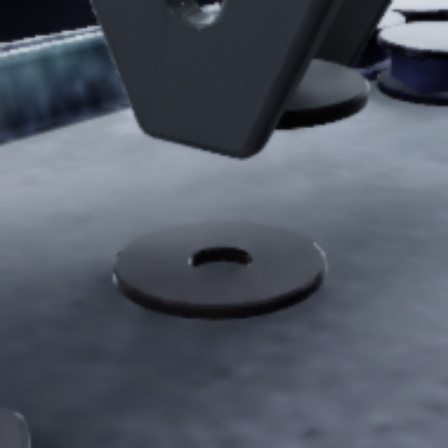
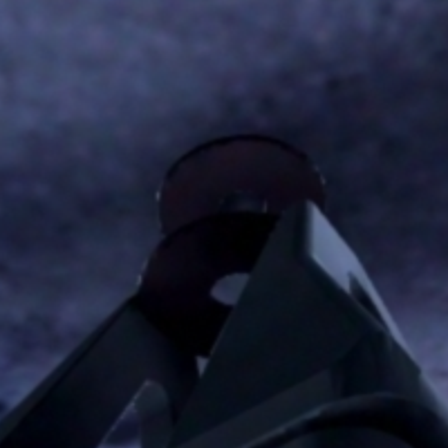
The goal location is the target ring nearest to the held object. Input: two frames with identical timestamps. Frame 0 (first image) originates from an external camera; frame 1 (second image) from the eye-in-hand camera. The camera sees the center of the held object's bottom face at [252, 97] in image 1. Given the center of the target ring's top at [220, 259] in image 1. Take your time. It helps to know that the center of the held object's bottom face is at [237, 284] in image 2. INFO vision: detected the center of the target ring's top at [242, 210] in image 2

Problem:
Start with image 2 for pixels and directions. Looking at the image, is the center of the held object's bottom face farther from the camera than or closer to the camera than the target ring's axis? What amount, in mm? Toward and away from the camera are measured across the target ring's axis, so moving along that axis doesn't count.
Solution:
closer, 5 mm

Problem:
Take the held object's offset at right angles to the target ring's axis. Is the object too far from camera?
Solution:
No

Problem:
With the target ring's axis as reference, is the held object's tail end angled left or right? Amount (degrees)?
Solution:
0 degrees

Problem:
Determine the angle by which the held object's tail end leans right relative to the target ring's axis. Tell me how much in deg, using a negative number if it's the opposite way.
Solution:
0

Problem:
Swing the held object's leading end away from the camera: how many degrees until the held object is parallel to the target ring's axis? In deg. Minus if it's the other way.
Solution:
0
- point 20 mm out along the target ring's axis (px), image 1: [215, 115]
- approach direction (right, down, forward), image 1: [-0.02, 0.87, 0.49]
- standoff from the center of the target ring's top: 23 mm
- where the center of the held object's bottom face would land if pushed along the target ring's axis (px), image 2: [227, 189]
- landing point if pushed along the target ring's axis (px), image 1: [255, 266]

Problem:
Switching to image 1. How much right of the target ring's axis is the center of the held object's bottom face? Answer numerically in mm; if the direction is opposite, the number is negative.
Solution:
5

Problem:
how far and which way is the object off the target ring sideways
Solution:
5 mm right
